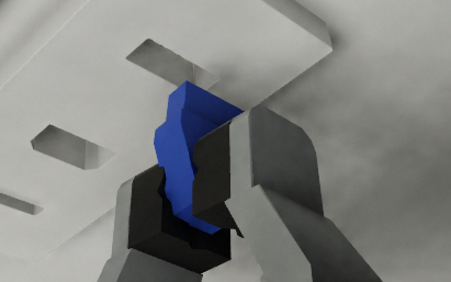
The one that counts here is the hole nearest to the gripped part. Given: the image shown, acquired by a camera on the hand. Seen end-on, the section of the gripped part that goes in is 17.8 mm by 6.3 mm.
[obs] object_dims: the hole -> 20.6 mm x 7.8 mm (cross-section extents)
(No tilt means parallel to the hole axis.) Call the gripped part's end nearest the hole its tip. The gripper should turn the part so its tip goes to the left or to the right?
So the tip goes to the left.
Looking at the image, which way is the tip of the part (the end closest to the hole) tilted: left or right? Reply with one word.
right
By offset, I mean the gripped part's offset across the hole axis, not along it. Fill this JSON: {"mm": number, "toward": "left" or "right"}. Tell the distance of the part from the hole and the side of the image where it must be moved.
{"mm": 7.3, "toward": "left"}
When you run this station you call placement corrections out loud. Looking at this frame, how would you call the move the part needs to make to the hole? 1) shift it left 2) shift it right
1
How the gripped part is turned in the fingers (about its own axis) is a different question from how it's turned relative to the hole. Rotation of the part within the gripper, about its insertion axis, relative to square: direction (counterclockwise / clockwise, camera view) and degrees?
counterclockwise, 6.3°
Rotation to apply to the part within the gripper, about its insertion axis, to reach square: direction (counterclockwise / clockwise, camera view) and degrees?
clockwise, 6.3°
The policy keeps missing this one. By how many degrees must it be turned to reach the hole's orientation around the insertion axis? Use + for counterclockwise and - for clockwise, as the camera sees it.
-5.8°
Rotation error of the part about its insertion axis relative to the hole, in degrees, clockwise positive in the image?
-5.8
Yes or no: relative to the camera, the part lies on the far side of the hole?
Yes
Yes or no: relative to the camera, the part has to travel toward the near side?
Yes
